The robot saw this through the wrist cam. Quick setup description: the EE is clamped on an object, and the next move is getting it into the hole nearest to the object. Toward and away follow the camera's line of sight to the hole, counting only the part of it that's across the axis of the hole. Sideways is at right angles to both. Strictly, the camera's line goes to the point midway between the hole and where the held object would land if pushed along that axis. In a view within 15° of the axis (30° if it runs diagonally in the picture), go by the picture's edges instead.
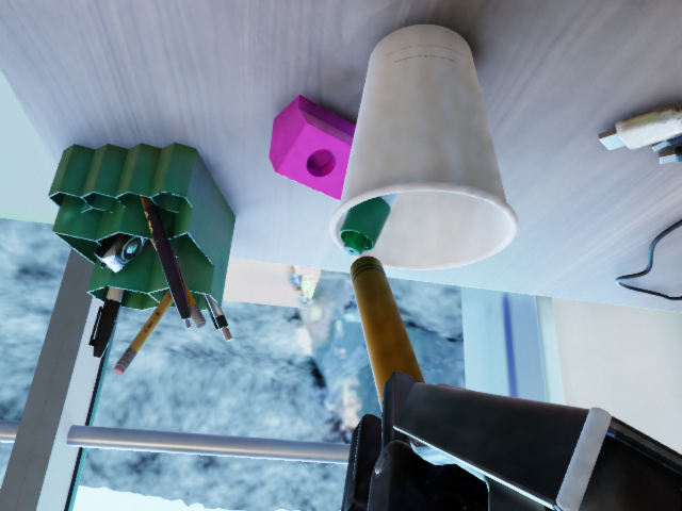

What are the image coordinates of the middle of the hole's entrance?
(321, 163)
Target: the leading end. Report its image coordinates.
(366, 270)
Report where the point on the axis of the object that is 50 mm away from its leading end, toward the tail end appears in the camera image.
(383, 329)
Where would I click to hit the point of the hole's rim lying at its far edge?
(327, 174)
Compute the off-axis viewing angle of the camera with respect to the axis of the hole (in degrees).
32°
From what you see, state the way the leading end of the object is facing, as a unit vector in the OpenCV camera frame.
[-0.09, -0.44, 0.90]
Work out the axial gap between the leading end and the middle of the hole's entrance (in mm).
102 mm
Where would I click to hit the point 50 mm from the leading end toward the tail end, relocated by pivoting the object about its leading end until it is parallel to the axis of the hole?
(408, 347)
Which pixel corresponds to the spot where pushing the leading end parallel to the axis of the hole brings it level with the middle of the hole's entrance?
(311, 168)
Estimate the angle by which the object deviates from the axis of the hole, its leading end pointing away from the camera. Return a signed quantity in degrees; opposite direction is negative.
+17
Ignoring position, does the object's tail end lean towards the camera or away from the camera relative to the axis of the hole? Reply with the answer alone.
Towards
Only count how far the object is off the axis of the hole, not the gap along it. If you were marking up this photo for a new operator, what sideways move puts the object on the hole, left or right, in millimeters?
Right, 7 mm
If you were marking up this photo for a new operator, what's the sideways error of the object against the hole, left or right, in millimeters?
Left, 7 mm
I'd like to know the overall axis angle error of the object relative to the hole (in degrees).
18°
